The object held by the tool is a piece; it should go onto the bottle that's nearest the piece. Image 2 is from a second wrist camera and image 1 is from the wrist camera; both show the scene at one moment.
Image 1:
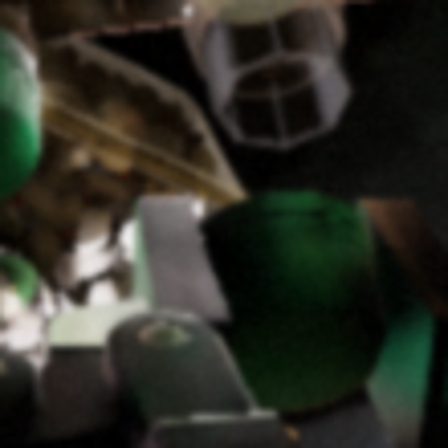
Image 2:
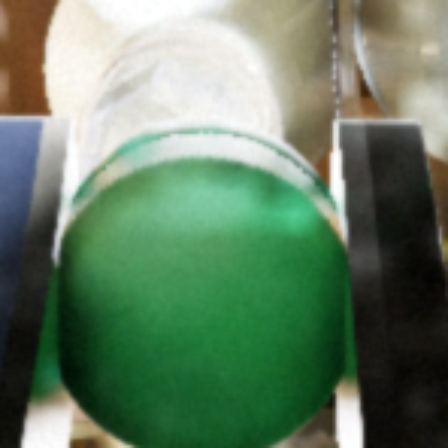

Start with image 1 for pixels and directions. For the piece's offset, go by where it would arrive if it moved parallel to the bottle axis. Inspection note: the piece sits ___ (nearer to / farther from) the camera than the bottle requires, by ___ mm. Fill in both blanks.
Nearer to, 1.7 mm
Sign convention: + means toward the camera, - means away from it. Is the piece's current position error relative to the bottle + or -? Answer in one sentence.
The error is +.
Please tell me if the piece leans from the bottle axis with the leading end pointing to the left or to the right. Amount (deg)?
2 degrees right
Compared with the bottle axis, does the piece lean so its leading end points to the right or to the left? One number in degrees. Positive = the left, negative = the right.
-2
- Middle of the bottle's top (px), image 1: (281, 101)
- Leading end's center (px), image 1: (276, 251)
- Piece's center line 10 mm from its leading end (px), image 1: (285, 313)
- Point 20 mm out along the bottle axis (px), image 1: (304, 204)
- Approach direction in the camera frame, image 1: [-0.02, -0.70, 0.71]
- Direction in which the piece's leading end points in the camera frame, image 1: [0.01, -0.71, 0.70]
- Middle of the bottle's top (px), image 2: (169, 172)
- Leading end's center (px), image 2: (204, 252)
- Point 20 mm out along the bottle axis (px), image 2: (154, 222)
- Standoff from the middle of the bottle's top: 28.3 mm
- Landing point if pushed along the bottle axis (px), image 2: (215, 175)
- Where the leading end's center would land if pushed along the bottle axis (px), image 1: (247, 100)
